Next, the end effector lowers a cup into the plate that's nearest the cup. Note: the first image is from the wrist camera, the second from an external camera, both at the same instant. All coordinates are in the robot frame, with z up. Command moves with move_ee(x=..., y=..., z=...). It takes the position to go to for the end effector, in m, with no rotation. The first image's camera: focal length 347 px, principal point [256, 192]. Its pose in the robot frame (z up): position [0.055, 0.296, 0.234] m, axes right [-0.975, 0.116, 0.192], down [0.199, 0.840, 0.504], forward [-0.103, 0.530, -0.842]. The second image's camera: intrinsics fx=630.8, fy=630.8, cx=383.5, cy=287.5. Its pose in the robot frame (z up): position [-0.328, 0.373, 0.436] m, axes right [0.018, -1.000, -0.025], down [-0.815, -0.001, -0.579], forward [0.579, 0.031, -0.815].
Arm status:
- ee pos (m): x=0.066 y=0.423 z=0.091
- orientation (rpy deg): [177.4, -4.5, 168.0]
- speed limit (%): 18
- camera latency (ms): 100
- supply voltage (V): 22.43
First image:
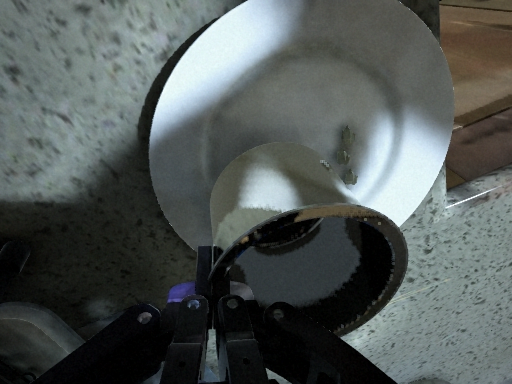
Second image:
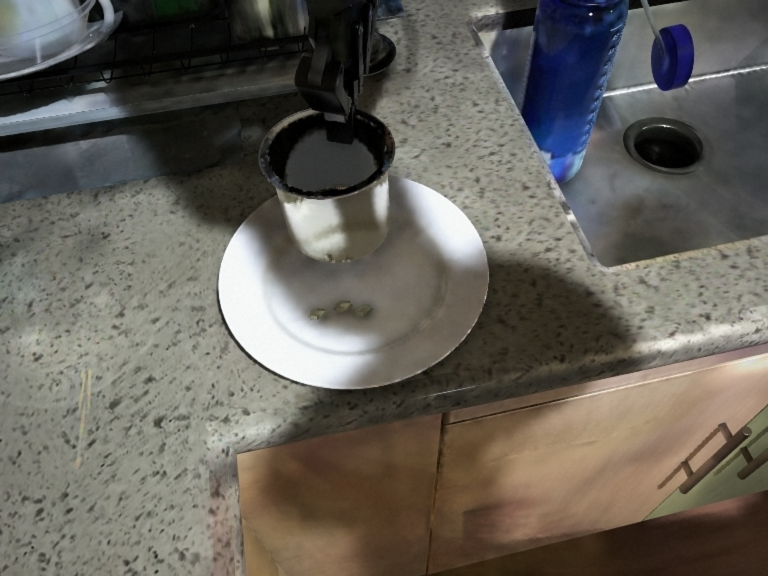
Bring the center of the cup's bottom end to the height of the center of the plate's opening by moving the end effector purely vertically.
move_ee(x=0.066, y=0.423, z=0.074)
